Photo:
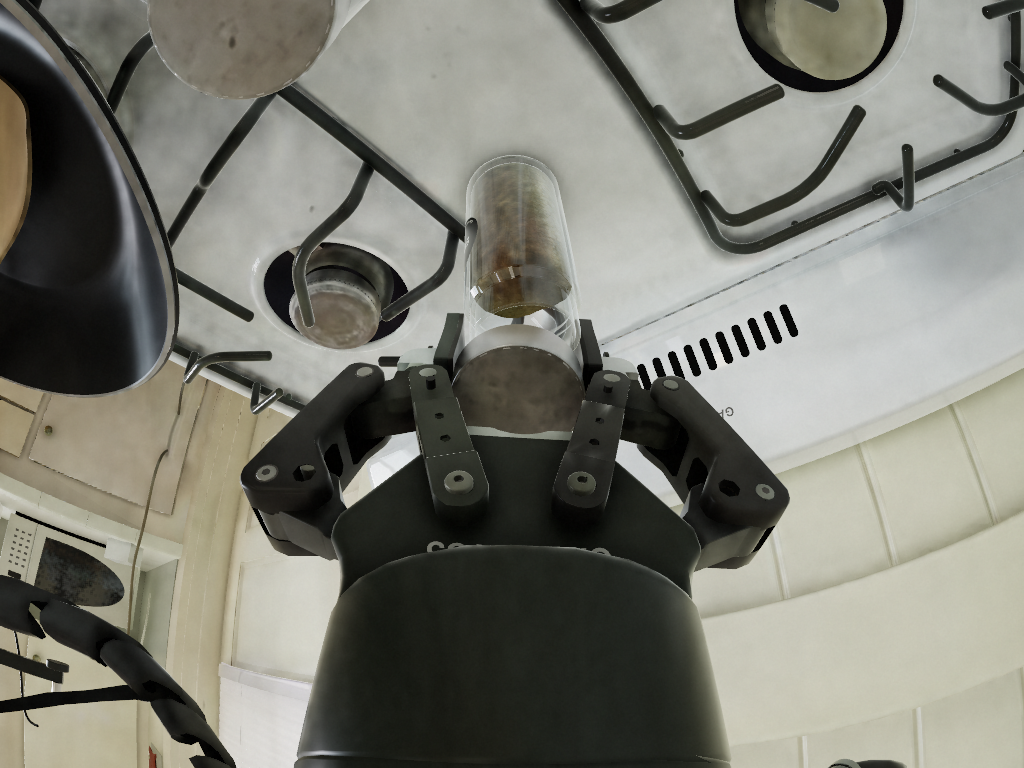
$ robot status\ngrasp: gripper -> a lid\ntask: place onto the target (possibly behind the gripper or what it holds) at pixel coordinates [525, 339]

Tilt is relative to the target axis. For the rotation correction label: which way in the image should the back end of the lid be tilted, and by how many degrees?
Right, 2°
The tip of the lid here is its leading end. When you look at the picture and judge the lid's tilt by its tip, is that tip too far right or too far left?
The tip is too far right.
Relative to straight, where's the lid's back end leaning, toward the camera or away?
It's leaning toward the camera.
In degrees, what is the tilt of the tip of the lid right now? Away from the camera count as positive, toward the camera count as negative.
+23°
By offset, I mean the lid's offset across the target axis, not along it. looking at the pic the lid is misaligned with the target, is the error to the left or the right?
to the left
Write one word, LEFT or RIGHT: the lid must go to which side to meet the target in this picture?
RIGHT
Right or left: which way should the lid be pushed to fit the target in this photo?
It should be pushed to the right.
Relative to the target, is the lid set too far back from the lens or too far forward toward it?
Too far back from the lens, 7.9 mm.
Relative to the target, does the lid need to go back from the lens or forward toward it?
Forward toward the lens, 7.9 mm.
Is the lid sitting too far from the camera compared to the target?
Yes
